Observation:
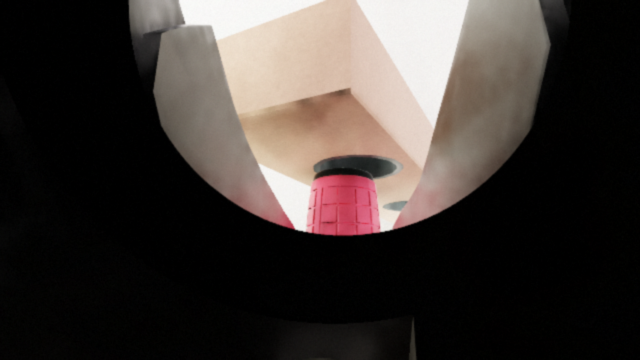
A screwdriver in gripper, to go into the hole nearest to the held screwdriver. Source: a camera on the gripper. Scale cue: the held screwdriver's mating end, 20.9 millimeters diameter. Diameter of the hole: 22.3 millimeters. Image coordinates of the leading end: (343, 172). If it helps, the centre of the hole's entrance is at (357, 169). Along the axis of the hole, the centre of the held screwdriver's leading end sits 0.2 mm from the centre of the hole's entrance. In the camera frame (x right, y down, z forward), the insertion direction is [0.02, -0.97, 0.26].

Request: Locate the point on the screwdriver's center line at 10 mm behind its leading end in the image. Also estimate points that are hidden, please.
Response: (343, 205)
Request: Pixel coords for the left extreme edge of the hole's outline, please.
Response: (319, 169)
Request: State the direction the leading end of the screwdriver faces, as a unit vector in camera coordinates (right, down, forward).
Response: [0.02, -0.96, 0.28]
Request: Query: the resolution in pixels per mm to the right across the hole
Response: 3.4
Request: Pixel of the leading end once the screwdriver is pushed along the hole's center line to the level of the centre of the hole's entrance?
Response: (343, 171)
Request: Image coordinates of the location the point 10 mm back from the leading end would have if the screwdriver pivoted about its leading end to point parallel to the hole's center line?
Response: (343, 205)
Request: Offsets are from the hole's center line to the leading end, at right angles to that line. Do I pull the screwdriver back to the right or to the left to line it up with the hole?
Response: right
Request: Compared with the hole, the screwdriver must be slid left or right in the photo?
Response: Right
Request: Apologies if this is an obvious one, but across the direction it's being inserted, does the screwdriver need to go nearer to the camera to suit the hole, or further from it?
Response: nearer
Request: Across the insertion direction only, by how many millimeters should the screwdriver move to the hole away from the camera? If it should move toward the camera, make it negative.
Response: -3.0 mm
